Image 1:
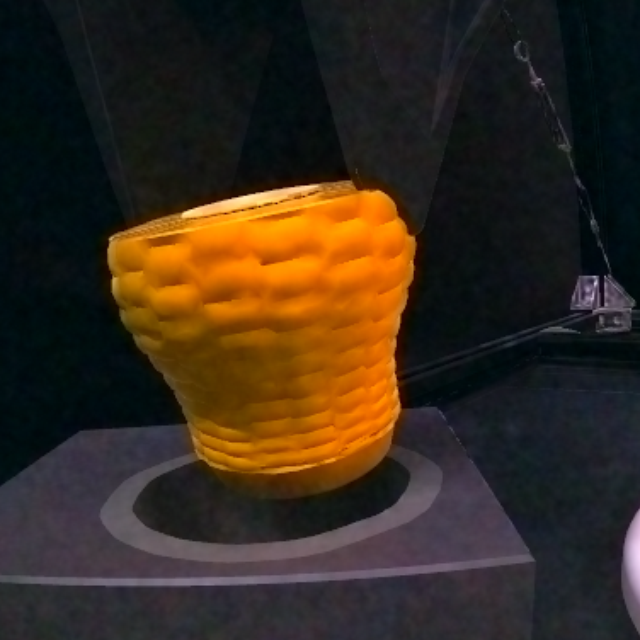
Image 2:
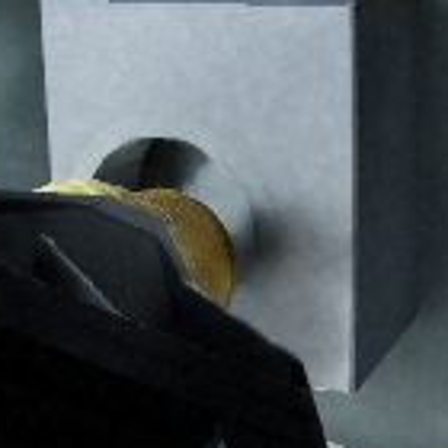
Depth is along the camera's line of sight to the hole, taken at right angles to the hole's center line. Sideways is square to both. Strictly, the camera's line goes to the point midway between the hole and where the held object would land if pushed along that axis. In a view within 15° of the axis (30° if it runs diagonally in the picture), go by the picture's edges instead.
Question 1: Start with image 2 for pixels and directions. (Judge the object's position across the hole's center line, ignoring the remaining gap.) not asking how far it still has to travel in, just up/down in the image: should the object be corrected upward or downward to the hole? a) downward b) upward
b
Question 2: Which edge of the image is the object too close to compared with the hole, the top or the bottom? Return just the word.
bottom
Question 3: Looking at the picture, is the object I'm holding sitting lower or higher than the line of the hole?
lower
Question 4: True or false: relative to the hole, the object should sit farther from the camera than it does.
True
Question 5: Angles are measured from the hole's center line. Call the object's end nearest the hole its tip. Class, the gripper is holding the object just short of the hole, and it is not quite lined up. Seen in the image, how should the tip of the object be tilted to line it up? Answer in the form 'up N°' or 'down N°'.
up 11°
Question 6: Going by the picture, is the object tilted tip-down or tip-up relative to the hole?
tip-down
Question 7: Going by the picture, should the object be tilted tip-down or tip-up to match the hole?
tip-up
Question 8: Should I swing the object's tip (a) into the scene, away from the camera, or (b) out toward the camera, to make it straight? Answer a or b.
a
